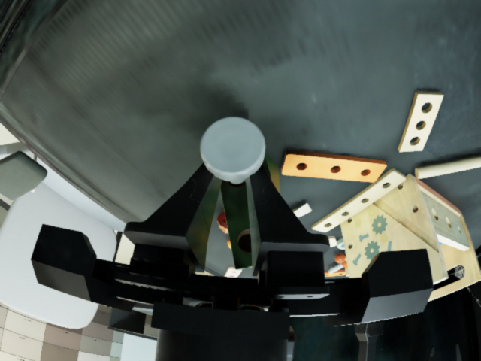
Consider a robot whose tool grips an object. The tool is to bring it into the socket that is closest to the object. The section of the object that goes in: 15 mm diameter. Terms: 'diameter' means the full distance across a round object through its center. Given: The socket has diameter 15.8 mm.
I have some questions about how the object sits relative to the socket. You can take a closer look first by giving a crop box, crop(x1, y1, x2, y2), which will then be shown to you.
crop(180, 120, 280, 220)
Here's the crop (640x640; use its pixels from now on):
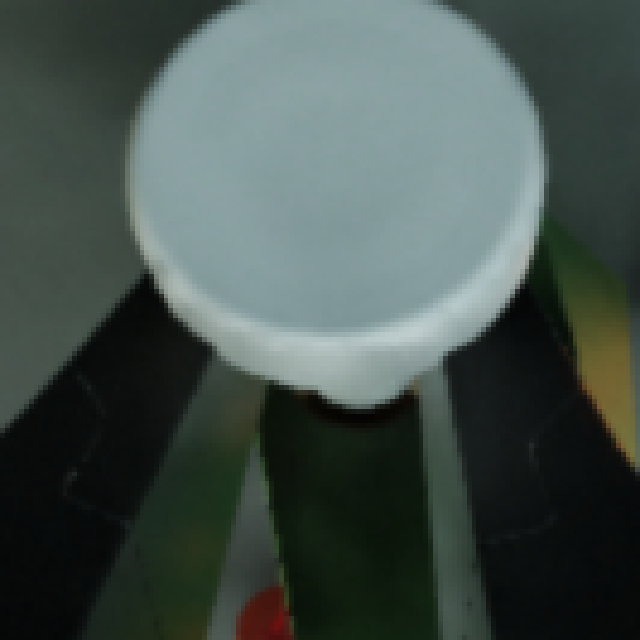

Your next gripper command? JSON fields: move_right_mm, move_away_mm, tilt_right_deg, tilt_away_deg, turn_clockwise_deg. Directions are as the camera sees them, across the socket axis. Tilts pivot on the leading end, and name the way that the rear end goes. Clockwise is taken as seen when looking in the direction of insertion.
{"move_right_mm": -0.3, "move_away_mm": -0.2, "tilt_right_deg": 2, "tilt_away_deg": 7, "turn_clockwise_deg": 0}
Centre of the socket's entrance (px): (358, 358)
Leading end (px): (360, 347)
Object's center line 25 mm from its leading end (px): (349, 273)
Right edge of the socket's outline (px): (429, 355)
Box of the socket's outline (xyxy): [287, 294, 429, 425]
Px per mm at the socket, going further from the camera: 8.3
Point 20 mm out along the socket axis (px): (354, 281)
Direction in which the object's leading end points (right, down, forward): [0.03, 0.26, 0.97]
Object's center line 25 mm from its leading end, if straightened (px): (356, 244)
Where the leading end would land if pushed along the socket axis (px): (361, 356)
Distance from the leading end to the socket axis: 0.4 mm
